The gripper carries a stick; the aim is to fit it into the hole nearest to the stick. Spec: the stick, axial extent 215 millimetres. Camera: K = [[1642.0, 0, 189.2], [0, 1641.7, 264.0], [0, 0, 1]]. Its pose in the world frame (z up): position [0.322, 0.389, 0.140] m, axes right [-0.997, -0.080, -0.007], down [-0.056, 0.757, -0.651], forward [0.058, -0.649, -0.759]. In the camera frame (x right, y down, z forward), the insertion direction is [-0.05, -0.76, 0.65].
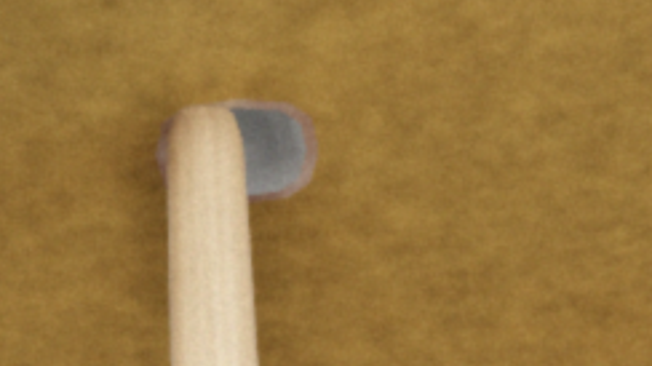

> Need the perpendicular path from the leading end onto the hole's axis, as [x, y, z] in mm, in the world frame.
[-2.3, -0.3, -3.0]
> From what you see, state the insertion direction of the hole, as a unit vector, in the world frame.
[0.13, -0.99, 0.00]
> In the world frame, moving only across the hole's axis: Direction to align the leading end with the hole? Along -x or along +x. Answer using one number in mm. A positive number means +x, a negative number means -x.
-2.3
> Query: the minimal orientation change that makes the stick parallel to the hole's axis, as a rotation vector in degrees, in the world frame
[0, 0, 1]
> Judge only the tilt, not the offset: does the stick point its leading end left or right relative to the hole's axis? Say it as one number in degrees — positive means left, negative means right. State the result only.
-1
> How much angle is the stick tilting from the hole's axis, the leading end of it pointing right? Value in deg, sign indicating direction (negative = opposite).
+1
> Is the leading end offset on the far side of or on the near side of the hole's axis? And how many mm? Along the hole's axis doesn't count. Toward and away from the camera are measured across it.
Near side, 3.1 mm
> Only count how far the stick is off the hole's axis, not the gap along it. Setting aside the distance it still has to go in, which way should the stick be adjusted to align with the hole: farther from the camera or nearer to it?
Farther
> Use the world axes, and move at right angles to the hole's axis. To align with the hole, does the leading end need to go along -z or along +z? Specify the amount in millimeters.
-z, 3.0 mm
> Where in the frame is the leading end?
(204, 126)
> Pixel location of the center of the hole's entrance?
(237, 153)
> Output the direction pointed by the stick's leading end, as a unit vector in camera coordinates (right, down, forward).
[-0.02, -0.75, 0.66]
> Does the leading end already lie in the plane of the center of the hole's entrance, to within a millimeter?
Yes
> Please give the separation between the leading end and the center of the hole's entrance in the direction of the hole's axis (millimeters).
0.2 mm
